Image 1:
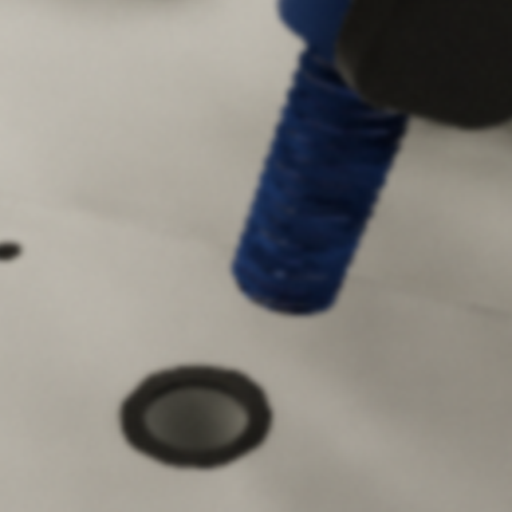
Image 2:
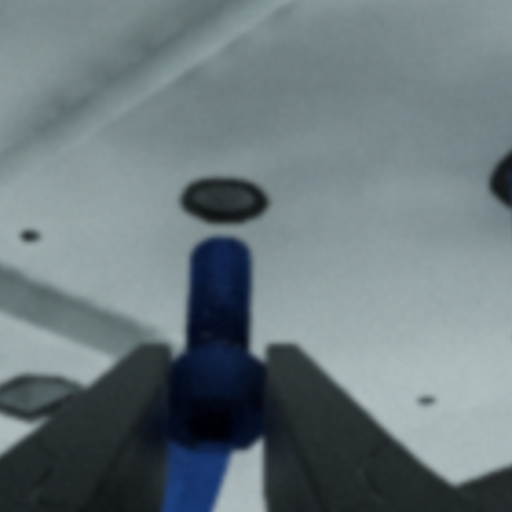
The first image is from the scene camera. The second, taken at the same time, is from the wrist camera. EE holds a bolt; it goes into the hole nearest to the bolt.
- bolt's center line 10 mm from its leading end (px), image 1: (324, 170)
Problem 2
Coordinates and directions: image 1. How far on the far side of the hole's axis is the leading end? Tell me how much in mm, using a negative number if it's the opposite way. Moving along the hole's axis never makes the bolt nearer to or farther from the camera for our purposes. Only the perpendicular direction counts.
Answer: 2.2
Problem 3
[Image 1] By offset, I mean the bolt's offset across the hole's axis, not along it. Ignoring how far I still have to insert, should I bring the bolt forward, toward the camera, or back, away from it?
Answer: I should bring it forward.
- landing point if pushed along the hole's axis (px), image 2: (224, 177)
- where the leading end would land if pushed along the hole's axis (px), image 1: (270, 400)
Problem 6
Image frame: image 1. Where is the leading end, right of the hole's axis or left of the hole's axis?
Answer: right
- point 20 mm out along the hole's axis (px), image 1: (200, 222)
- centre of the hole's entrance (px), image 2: (224, 201)
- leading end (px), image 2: (221, 256)
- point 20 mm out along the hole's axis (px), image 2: (219, 324)
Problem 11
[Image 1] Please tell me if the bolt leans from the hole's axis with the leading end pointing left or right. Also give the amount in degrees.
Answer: 12.1° left
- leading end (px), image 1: (282, 283)
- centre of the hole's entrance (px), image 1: (195, 414)
